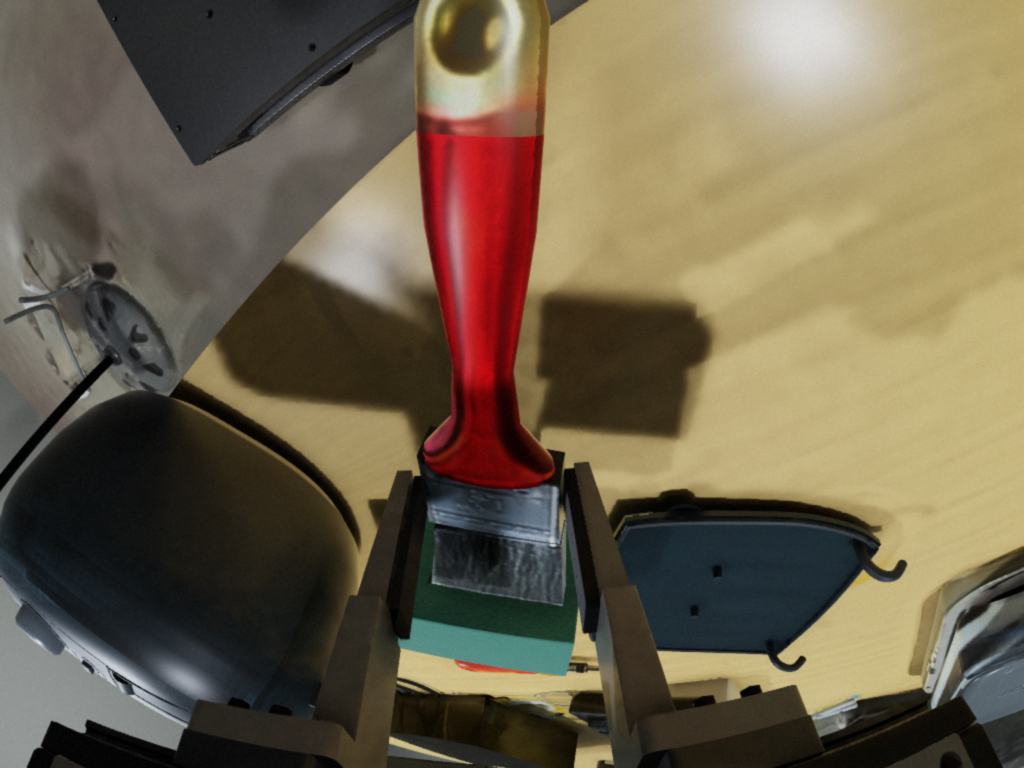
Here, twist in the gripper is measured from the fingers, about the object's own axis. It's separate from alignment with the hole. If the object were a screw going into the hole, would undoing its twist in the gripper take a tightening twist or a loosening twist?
It would take a loosening twist of 13 degrees.
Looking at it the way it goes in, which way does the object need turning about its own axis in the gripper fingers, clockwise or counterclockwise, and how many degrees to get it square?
13° counterclockwise
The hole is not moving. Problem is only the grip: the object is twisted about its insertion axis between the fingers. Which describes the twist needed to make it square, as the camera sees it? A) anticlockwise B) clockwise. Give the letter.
A
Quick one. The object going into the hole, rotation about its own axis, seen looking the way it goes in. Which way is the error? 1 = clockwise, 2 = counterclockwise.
1
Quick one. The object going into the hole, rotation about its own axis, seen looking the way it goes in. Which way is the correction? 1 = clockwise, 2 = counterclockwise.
2
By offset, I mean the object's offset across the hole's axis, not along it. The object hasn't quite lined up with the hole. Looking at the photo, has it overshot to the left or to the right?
It has overshot to the right.
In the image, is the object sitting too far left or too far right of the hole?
Right
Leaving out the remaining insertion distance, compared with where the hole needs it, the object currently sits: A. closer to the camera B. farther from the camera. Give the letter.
A
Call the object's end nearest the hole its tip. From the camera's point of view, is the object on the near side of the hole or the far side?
The near side.
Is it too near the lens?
Yes
